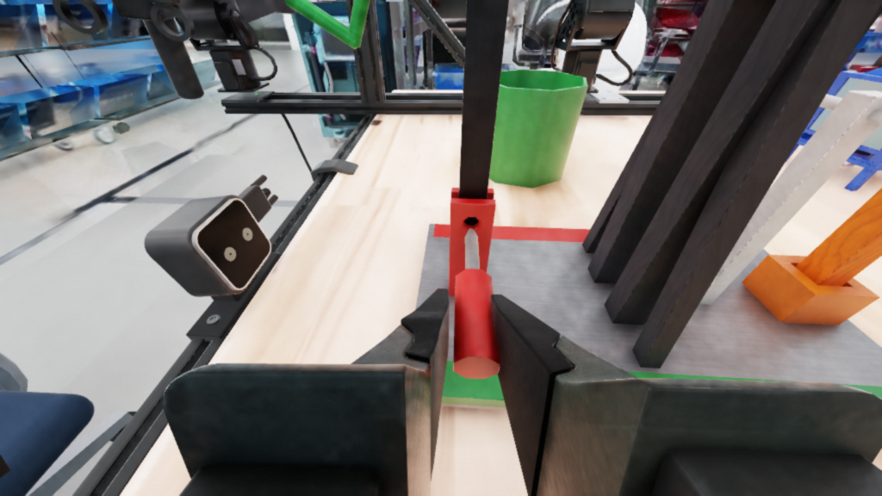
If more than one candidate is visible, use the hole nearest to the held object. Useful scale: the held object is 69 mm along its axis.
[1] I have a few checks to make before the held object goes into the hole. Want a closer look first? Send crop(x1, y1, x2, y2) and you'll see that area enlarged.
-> crop(430, 190, 530, 290)
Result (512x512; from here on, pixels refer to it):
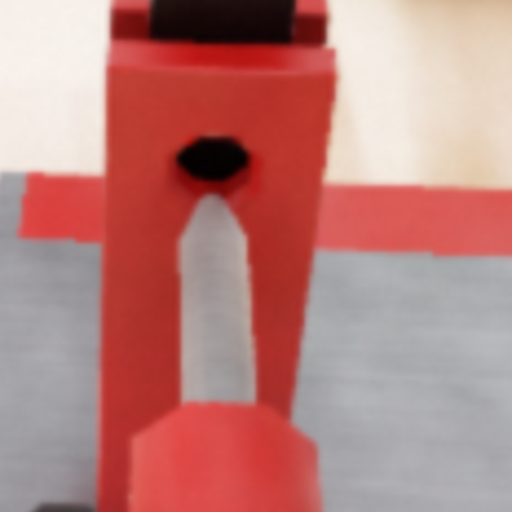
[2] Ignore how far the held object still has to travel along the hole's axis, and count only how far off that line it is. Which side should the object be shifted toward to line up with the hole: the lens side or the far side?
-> the far side
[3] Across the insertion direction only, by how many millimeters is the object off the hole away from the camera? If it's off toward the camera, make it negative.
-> -2.6 mm
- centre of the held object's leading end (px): (211, 203)
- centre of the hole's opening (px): (213, 173)
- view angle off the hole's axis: 36 degrees
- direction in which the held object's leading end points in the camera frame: [0.05, -0.66, 0.75]
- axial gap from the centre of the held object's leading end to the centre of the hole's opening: 8.5 mm
